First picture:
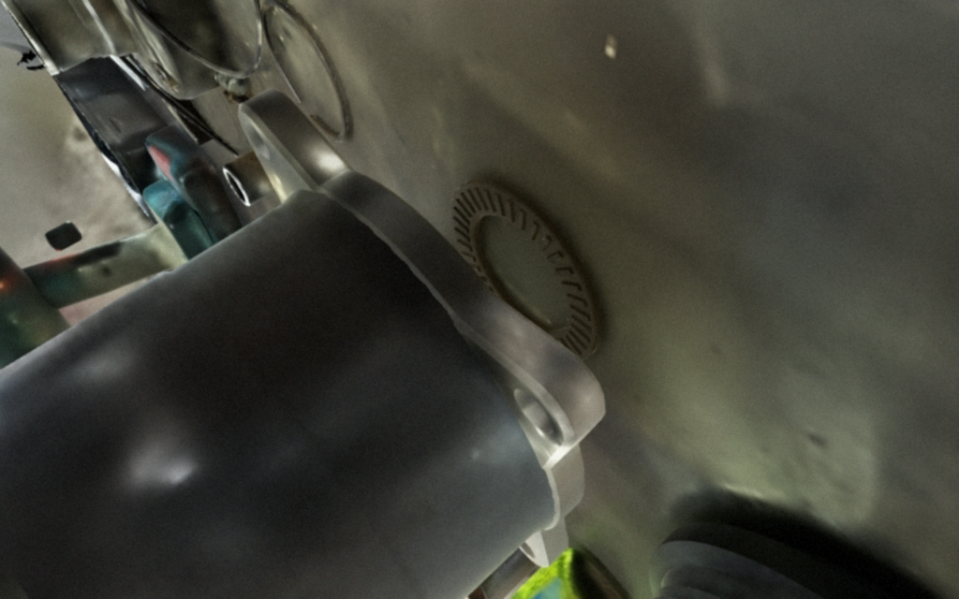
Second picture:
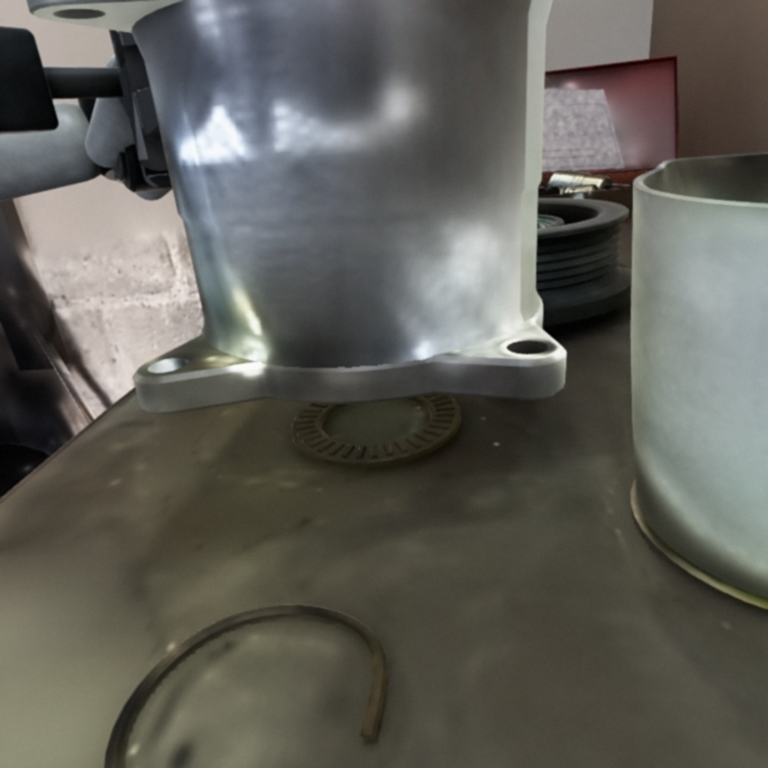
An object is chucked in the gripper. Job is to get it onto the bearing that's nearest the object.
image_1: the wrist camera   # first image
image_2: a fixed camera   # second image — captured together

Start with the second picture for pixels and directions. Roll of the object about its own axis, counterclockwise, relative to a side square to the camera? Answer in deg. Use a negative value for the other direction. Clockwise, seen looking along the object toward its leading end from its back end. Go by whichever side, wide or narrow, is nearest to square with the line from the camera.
-11

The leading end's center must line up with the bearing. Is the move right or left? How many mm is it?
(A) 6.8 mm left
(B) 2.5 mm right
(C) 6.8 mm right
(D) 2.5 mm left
D

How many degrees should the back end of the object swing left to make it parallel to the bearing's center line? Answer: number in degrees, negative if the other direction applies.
1

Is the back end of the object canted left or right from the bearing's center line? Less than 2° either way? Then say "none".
none

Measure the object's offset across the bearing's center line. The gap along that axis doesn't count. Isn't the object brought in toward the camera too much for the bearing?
Yes

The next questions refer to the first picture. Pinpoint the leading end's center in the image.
(433, 338)

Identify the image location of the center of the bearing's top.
(516, 277)

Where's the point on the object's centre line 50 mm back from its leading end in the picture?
(292, 445)

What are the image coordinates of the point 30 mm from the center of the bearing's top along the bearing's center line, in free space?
(441, 331)

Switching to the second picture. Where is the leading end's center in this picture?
(372, 336)

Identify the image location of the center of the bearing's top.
(375, 413)

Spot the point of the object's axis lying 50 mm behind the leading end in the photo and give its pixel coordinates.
(359, 192)

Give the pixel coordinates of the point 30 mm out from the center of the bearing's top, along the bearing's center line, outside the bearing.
(366, 341)

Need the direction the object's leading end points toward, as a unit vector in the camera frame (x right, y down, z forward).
[0.08, 0.91, 0.40]

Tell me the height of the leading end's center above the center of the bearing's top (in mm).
32.2 mm

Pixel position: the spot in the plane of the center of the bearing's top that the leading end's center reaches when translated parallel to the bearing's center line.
(381, 414)

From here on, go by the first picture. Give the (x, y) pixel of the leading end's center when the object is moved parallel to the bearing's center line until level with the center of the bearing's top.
(513, 280)

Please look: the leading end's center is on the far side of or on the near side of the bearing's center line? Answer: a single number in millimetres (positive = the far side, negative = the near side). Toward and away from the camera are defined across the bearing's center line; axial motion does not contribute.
3.0

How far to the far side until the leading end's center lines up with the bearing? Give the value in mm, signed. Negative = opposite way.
-3.0
